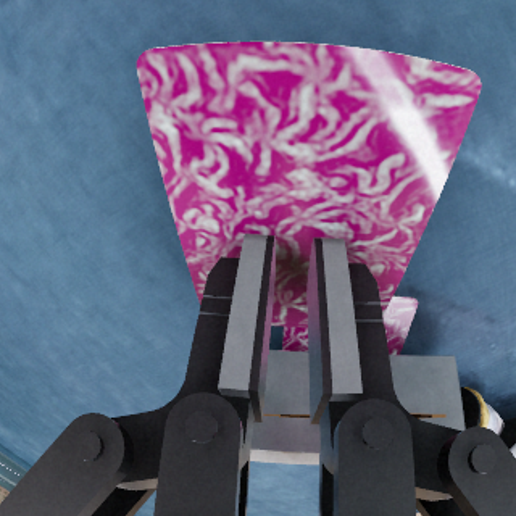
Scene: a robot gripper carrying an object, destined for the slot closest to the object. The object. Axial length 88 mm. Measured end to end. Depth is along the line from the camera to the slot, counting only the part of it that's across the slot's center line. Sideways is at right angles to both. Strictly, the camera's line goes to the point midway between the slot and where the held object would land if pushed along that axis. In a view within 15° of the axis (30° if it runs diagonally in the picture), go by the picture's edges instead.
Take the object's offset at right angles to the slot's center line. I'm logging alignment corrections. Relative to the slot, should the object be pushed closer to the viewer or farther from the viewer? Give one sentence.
It should be pushed closer to the viewer.

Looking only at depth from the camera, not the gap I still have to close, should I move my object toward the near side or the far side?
Toward the near side.

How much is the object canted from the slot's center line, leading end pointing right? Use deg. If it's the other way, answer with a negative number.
-1

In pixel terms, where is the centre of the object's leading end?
(290, 327)

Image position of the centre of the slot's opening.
(359, 416)

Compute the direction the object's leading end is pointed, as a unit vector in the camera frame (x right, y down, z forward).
[-0.03, 0.58, 0.81]

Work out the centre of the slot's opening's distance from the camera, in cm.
13.3 cm

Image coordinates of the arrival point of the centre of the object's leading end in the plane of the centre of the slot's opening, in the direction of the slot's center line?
(288, 355)
